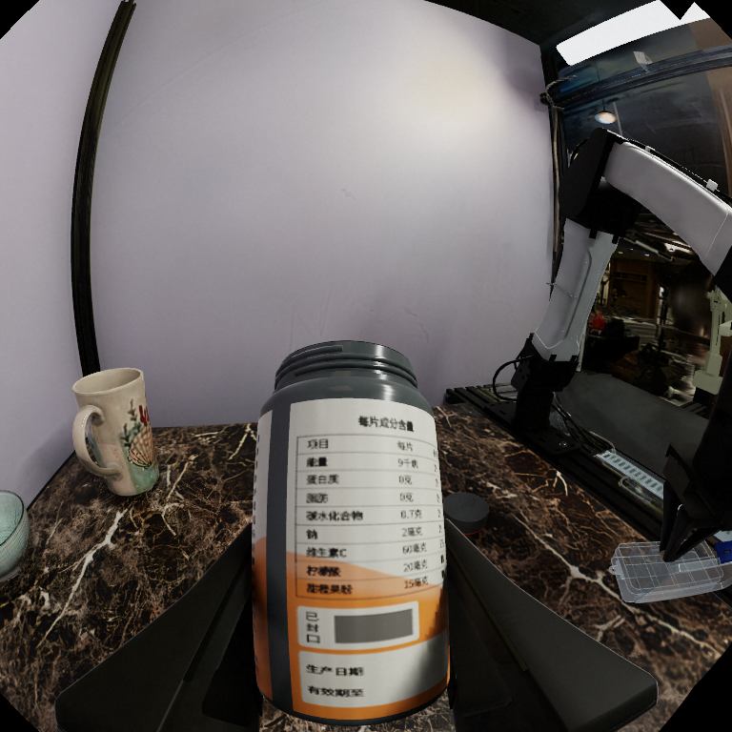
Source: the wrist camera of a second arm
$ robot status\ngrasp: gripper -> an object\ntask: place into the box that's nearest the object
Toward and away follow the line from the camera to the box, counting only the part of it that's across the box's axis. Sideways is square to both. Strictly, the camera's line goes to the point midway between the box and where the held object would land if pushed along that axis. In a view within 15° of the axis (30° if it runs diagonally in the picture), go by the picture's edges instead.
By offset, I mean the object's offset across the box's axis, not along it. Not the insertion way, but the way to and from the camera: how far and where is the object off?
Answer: 13.2 mm too close to the camera
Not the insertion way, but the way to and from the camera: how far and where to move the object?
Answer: 13.2 mm farther from the camera
